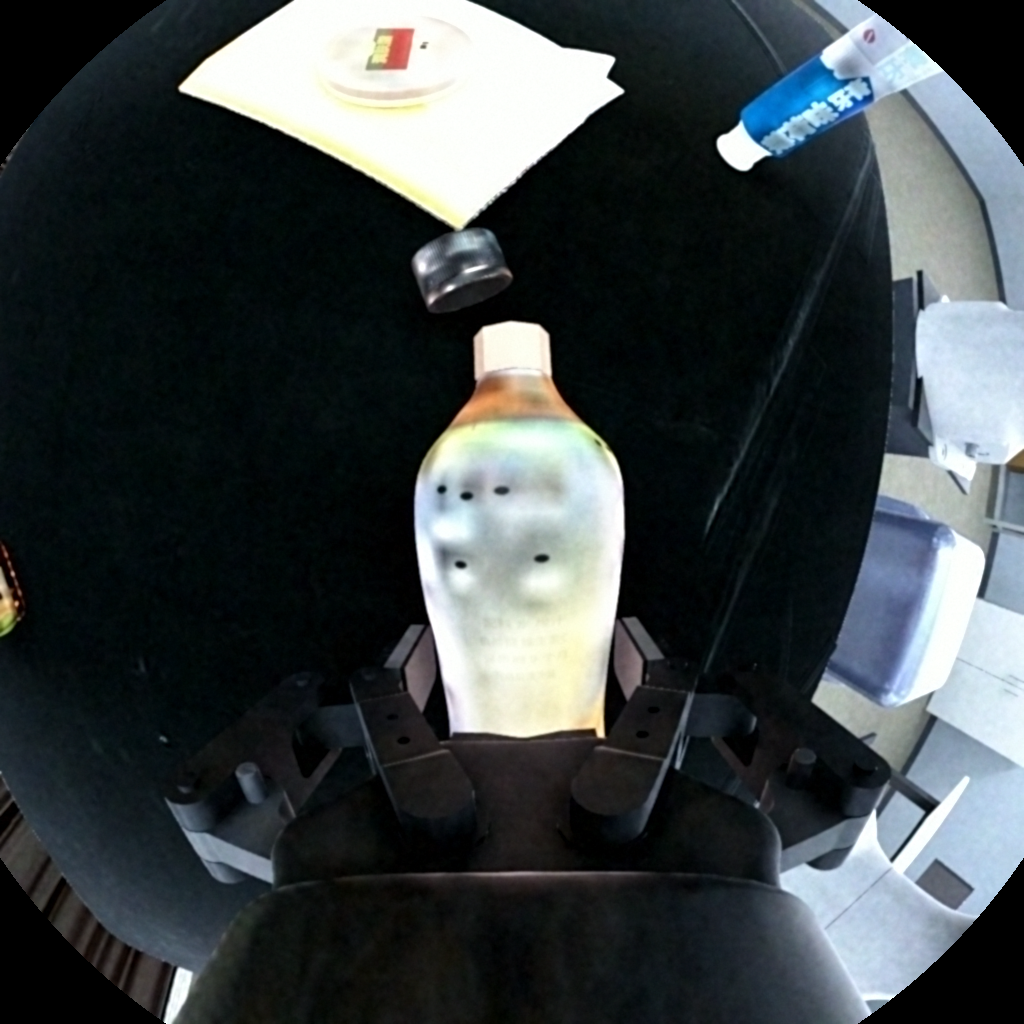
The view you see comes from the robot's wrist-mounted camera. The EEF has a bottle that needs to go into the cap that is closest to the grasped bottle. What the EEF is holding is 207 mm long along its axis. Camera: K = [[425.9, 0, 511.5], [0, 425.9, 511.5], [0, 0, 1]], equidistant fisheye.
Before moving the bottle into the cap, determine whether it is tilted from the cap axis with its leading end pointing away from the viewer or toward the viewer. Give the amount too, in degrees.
away, 13 degrees
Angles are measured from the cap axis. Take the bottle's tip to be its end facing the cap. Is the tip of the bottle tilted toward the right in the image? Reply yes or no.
yes
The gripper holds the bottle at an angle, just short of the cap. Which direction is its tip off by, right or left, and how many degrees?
Right, 17 degrees
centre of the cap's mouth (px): (470, 294)
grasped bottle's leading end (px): (511, 335)
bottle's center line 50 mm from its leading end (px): (517, 480)
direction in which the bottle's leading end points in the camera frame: [-0.04, -1.00, -0.06]
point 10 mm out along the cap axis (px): (480, 319)
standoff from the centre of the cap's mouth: 19.1 mm
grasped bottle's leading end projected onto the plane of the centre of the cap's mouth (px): (491, 286)
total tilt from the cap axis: 22 degrees
